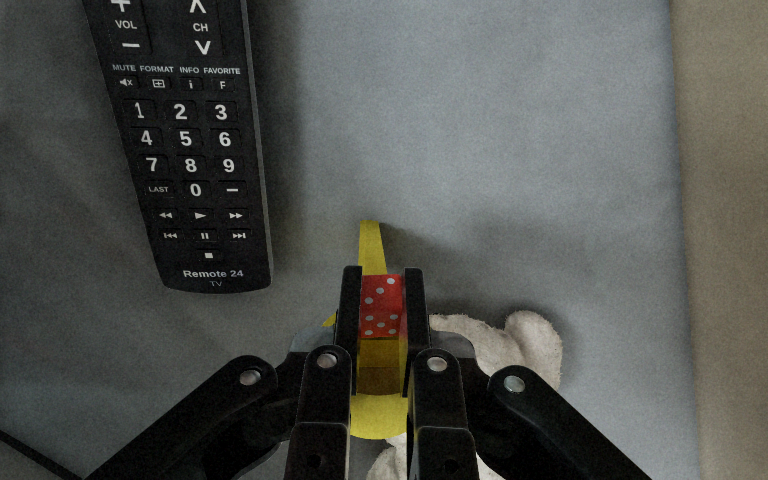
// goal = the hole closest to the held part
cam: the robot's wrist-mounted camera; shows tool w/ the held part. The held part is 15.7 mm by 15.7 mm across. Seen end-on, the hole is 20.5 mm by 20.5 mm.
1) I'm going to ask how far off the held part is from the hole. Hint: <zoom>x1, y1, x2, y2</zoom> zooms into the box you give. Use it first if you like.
<zoom>310, 260, 440, 390</zoom>
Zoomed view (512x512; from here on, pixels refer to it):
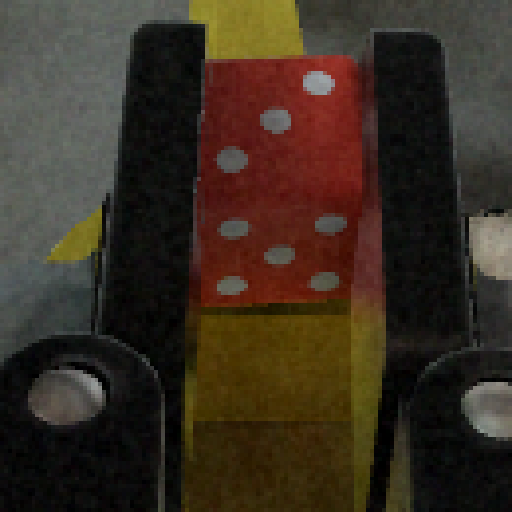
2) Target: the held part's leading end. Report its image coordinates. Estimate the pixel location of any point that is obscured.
[268, 236]
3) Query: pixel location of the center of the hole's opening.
[264, 329]
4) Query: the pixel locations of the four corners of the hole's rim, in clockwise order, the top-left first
[150, 247], [367, 245], [389, 419], [150, 422]
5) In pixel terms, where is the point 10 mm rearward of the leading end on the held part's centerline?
[273, 164]
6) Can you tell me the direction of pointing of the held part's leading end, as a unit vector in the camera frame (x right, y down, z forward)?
[-0.05, 0.72, 0.69]
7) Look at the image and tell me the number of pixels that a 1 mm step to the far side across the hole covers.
8.5
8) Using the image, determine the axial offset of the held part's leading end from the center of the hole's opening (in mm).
9.4
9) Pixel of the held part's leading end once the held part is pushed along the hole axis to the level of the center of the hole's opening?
[263, 309]
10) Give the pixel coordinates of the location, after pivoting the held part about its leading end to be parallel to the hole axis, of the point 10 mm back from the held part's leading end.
[273, 152]
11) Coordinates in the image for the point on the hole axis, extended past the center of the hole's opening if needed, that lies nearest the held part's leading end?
[269, 255]
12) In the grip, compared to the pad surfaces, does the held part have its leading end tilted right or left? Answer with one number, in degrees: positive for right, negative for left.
0
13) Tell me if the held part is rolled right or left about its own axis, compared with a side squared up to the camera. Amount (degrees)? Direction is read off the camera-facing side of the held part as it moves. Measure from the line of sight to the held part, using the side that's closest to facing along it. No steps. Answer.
8 deg right
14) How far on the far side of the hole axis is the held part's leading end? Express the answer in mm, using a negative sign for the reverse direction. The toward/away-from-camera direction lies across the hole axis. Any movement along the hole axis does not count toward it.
2.3
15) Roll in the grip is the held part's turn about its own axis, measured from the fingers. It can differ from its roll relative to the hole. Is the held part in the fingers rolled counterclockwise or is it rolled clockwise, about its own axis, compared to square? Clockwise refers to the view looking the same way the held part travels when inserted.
counterclockwise
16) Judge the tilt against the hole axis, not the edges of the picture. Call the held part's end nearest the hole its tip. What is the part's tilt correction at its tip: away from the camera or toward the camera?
The tip needs 8° toward the camera.
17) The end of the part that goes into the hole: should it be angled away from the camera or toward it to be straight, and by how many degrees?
Toward the camera, 8°
